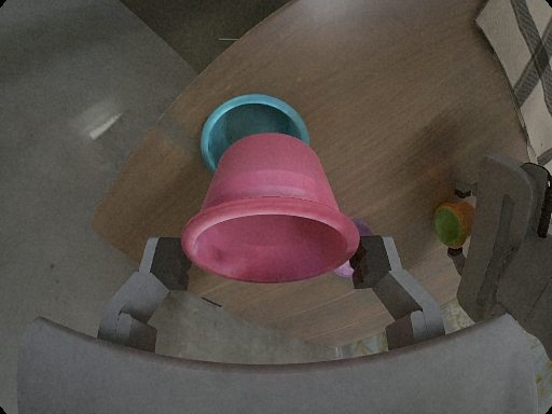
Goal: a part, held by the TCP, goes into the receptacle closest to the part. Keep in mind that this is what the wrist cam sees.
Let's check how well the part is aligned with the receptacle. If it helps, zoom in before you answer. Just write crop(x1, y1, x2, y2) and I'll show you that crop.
crop(130, 84, 460, 414)
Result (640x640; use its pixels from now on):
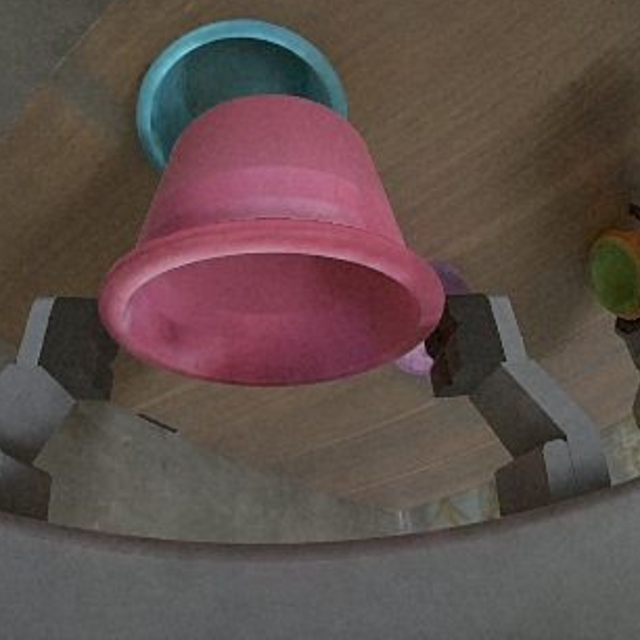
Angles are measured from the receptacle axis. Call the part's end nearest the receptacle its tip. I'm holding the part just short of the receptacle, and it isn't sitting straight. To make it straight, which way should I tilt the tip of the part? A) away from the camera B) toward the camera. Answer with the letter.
A
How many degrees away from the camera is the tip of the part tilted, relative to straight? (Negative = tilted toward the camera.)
-13°
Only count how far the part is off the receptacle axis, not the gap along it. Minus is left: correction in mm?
-9.2 mm
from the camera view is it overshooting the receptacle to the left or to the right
to the right
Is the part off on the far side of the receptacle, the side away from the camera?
No
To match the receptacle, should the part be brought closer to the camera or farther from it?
Farther
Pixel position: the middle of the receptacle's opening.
(240, 126)
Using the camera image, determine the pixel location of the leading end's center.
(269, 173)
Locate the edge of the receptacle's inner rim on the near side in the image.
(243, 36)
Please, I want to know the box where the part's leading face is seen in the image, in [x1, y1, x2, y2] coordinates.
[170, 91, 368, 232]
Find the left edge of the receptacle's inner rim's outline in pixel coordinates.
(149, 125)
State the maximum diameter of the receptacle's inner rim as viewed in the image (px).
183 px
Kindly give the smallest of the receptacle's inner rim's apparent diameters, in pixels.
162 px
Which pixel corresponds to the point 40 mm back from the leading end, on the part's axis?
(271, 309)
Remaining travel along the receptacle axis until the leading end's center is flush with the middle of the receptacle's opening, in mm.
42.3 mm
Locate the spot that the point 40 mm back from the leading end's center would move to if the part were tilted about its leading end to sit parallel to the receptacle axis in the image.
(272, 283)
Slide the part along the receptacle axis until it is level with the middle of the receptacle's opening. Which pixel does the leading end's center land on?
(268, 107)
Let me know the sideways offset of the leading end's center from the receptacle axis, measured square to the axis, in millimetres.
11.9 mm
